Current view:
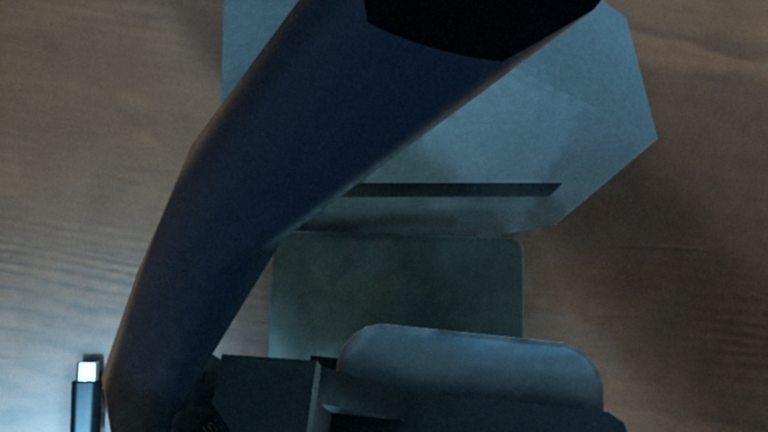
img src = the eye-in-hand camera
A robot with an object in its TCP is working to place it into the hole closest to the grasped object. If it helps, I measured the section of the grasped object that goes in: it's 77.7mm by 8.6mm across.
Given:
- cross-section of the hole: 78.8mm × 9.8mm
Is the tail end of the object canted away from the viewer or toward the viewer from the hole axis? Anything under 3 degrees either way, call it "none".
Away
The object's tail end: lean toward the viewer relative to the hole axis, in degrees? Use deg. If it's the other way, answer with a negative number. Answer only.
-11
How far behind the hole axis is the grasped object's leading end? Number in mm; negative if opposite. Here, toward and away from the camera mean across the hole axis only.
23.2
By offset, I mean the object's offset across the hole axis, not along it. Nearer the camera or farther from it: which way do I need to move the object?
Nearer the camera.
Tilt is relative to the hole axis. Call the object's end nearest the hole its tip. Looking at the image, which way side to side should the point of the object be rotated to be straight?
Left
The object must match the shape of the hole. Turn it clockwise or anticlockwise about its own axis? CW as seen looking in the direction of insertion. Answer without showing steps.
Clockwise
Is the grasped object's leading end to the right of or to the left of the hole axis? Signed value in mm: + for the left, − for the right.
9.1
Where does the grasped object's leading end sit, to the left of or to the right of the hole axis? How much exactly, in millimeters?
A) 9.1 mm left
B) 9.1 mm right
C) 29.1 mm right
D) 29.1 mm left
A
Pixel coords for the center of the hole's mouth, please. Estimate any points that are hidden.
(424, 190)
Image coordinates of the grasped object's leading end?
(398, 234)
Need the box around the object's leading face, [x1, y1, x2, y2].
[277, 229, 519, 239]
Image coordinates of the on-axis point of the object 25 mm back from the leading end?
(396, 314)
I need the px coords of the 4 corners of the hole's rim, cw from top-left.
(282, 183), (562, 183), (549, 196), (282, 197)
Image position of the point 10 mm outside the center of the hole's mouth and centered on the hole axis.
(428, 223)
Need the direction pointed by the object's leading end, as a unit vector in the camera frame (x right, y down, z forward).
[0.03, -0.99, 0.16]
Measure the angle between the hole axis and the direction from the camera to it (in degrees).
67 degrees
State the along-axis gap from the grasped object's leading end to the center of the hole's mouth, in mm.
4.5 mm
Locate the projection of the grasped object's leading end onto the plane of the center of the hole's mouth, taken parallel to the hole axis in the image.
(397, 221)
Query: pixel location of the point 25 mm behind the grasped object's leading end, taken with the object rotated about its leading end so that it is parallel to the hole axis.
(404, 313)
